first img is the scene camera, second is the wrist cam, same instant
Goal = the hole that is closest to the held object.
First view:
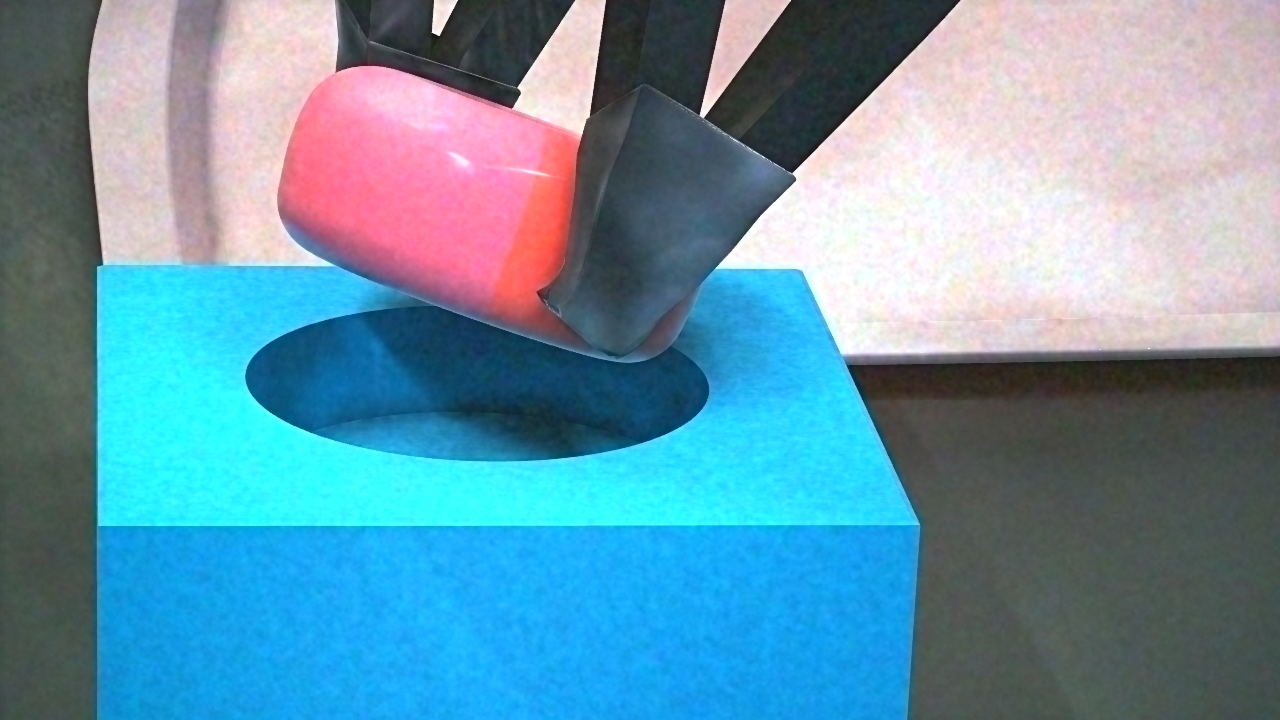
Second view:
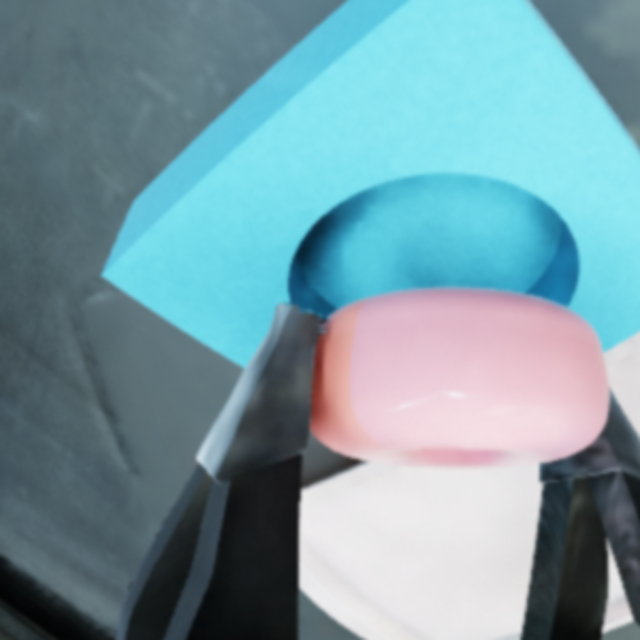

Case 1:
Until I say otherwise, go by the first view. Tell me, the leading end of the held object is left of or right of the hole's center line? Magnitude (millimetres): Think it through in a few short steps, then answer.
Leading end at (463, 305), hole at (477, 379)
Gap along the axis ≈ 9.7 mm
Pushed straight in, it lands at (461, 373)
Its miss has a component of 16.5 px left
Scale that way ≈ 7.42 px/mm
Offset = 16.5 / 7.42 = 2.2 mm
=> 2.2 mm left
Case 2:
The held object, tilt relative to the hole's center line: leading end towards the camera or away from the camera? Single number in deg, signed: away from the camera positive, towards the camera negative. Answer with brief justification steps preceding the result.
If it were straight, the held object would be seen about 71° from end-on
It's seen about 86° from end-on
Its tail end leans 86 - 71 = 15° away from the camera, so its leading end points towards the camera
=> -15
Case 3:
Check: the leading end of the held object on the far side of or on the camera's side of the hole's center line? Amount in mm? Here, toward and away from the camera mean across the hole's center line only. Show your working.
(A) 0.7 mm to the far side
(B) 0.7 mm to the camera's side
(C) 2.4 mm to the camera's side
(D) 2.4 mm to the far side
The first view: leading end at (463, 305), hole at (477, 379)
The second view: leading end at (456, 328), hole at (436, 293)
Let g be the gap along the axis, d the offset away from the first view's camera, and s the offset to the right in the first view
s ≈ -2.2 mm
In the first view it looks 10.0 mm out along the axis: 0.94 g + 0.34 d = 10.0
In the second view it looks 3.1 mm across the axis (right is positive): 0.49 d - 0.87 s = 3.1
Solving: g = 9.8 mm, d = 2.4 mm
=> D
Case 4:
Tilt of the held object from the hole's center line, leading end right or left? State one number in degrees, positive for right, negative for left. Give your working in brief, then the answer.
Leading end at (463, 305)
20 mm back along its center line: (513, 165)
If it were straight, that would be at (468, 162)
The difference has a component of 45.7 px right
At about 7.49 px/mm, that's 45.7 / 7.49 = 6.1 mm
Its tail end leans asin(6.1 / 20) = 18° that way, so its leading end points left
=> -18
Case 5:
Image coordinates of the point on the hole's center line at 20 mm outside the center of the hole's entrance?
(482, 238)
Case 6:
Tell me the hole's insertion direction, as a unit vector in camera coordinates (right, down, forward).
[-0.04, 0.94, 0.33]
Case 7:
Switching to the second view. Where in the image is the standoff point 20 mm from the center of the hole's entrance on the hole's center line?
(446, 368)
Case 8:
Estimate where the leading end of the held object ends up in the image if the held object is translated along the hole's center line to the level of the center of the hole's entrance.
(450, 294)
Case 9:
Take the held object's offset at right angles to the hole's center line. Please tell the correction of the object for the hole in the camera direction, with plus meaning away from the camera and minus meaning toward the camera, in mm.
-1.0 mm
